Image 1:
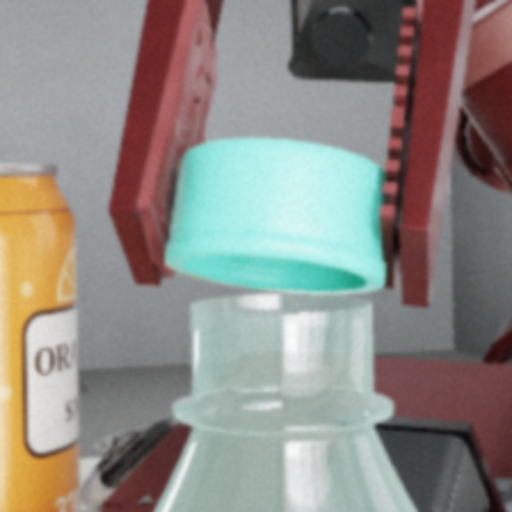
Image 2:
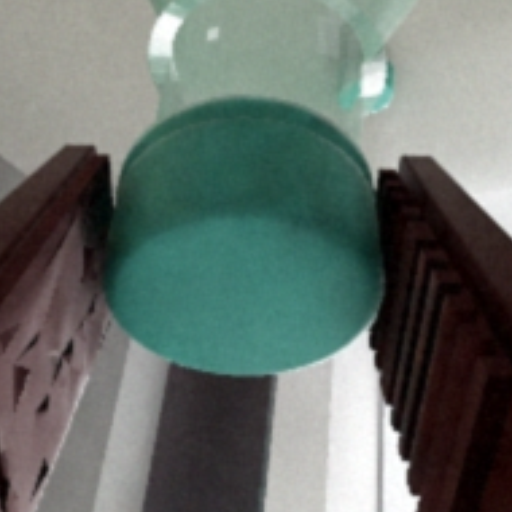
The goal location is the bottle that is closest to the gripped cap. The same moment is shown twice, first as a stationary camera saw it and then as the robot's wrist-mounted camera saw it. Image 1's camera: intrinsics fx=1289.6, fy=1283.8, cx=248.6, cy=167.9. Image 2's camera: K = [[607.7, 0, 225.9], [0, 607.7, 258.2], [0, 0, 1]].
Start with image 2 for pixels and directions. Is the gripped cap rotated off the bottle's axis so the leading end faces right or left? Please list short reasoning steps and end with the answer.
Leading end at (245, 203)
10 mm back along its center line: (242, 260)
If it were straight, that would be at (236, 271)
The difference has a component of 4.9 px right
At about 8.14 px/mm, that's 4.9 / 8.14 = 0.6 mm
Its tail end leans asin(0.6 / 10) = 3° that way, so its leading end points left
Answer: left

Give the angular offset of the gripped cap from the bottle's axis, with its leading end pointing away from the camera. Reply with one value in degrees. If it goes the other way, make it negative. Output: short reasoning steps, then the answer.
If it were straight, the gripped cap would be seen about 58° from end-on
It's seen about 43° from end-on
Its tail end leans 58 - 43 = 15° closer to the camera, so its leading end points farther from the camera
Answer: +15

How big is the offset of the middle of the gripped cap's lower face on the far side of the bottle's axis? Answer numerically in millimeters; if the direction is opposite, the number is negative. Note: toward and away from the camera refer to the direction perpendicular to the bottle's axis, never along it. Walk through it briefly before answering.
Image 2: leading end at (245, 203), bottle at (264, 79)
Image 1: leading end at (274, 274), bottle at (282, 401)
Let g be the gap along the axis, d the offset away from image 2's camera, and s the offset to the right in image 2
s ≈ -0.5 mm
In image 2 it looks 15.9 mm out along the axis: 0.73 g + 0.68 d = 15.9
In image 1 it looks 18.9 mm out along the axis: 0.98 g - 0.18 d - 0.04 s = 18.9
Solving: g = 19.7 mm, d = 2.3 mm
Answer: +2.3
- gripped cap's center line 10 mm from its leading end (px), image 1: (280, 210)
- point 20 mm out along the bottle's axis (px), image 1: (280, 270)
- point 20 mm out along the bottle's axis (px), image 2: (250, 197)
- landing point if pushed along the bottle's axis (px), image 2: (259, 89)
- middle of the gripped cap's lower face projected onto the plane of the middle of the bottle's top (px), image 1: (276, 403)
